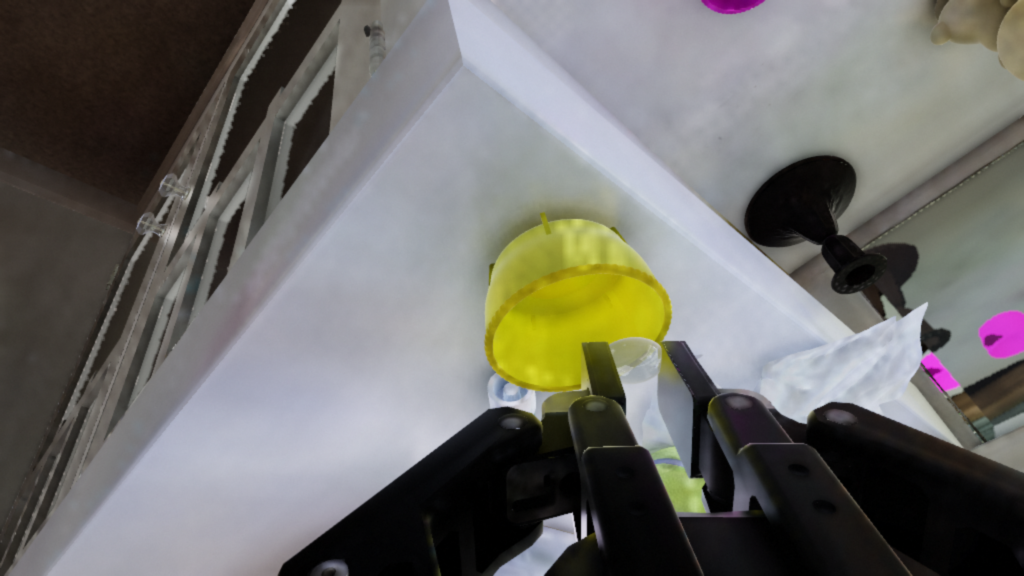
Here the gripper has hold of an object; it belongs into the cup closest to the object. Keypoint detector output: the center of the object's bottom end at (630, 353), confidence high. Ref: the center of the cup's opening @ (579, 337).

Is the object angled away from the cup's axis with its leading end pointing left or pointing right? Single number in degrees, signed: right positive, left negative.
10

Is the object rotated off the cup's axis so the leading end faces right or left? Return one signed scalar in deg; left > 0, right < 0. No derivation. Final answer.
-10

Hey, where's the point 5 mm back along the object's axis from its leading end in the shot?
(632, 367)

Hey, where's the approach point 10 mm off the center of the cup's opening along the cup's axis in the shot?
(587, 363)

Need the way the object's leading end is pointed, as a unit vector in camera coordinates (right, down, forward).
[0.00, -0.76, 0.65]

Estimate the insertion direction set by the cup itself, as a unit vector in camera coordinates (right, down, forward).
[-0.16, -0.71, 0.69]

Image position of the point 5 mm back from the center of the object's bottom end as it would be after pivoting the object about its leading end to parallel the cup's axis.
(635, 366)

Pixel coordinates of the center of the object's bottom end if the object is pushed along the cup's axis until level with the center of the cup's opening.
(619, 324)
